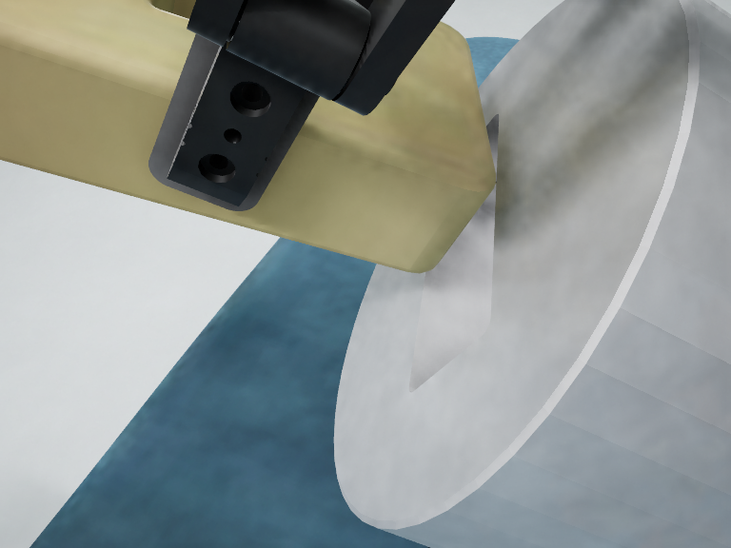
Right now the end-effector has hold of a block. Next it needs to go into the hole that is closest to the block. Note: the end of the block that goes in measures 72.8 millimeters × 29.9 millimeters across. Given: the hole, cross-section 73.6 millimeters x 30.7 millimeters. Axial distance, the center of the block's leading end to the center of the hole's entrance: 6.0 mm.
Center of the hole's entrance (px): x=457, y=239
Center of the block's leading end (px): x=457, y=148
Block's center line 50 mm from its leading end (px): x=272, y=81
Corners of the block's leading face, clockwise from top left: x=473, y=41, x=502, y=186, x=438, y=272, x=426, y=123
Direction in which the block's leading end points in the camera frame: [0.93, 0.27, 0.26]
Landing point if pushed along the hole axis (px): x=476, y=159

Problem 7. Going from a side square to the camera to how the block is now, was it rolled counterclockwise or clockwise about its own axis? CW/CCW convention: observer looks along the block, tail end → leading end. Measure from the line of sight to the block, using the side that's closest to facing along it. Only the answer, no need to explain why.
Clockwise

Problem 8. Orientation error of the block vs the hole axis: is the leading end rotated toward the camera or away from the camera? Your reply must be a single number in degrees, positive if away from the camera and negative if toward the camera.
4

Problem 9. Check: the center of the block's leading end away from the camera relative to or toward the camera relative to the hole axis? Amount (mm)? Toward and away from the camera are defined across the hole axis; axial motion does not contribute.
Away, 18 mm

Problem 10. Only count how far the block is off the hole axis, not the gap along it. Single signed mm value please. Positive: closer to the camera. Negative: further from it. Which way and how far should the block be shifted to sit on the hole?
18

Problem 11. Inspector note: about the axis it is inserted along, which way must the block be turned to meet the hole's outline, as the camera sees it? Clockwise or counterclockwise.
clockwise

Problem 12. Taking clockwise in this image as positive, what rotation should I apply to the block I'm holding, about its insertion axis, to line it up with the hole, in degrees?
+3°

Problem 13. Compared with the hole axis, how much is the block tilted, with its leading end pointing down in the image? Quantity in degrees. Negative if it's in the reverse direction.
-8

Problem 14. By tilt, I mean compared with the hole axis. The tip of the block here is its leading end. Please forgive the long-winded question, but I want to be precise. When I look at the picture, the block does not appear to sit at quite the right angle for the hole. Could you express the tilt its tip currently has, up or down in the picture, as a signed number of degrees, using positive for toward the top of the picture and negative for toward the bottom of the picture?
+8°
